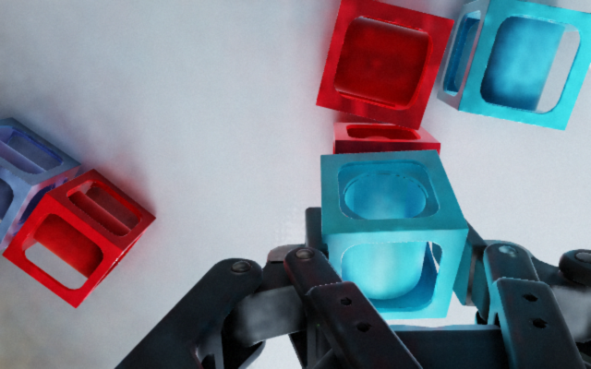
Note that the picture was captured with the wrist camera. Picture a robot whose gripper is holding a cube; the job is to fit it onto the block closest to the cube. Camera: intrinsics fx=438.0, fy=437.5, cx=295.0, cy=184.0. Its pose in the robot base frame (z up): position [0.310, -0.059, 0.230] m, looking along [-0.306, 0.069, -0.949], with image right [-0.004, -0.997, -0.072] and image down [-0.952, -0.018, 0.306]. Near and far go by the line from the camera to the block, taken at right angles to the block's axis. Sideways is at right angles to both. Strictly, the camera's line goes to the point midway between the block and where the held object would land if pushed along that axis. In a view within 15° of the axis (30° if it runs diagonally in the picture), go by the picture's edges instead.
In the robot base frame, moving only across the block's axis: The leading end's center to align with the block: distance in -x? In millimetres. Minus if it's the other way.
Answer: 1.2

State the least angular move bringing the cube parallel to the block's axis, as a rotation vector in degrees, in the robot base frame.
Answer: [-4, 19, 0]

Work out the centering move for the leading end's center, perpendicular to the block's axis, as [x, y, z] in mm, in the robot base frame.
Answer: [-1.2, -5.4, 0.0]

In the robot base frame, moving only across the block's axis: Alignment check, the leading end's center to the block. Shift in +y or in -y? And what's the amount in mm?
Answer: -y, 5.4 mm

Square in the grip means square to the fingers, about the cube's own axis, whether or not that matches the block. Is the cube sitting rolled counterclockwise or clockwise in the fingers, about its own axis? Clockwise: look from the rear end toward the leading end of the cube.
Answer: counterclockwise

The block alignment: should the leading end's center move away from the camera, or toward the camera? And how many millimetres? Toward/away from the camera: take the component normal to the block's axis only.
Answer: away, 3.0 mm

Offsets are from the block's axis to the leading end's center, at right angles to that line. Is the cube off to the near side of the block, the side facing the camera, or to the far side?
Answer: near

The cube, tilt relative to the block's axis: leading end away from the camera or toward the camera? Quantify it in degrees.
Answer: toward, 19.5°

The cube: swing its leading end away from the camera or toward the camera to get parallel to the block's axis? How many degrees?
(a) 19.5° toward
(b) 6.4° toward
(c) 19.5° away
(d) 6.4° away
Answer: c

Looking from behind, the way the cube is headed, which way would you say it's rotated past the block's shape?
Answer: Counterclockwise.

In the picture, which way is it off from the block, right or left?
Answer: left

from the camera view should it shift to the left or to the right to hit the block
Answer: to the right

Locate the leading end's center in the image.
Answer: (374, 196)

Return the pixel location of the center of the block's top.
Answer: (384, 191)

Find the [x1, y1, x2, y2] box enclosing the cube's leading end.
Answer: [320, 148, 436, 237]

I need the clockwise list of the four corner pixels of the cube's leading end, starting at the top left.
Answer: (320, 154), (436, 148), (422, 233), (321, 237)

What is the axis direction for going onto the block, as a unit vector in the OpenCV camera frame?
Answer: [0.07, -0.31, 0.95]

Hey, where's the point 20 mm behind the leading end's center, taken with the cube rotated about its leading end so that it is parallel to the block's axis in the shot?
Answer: (380, 214)

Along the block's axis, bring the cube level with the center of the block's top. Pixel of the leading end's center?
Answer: (372, 188)

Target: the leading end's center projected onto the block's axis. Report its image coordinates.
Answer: (387, 199)
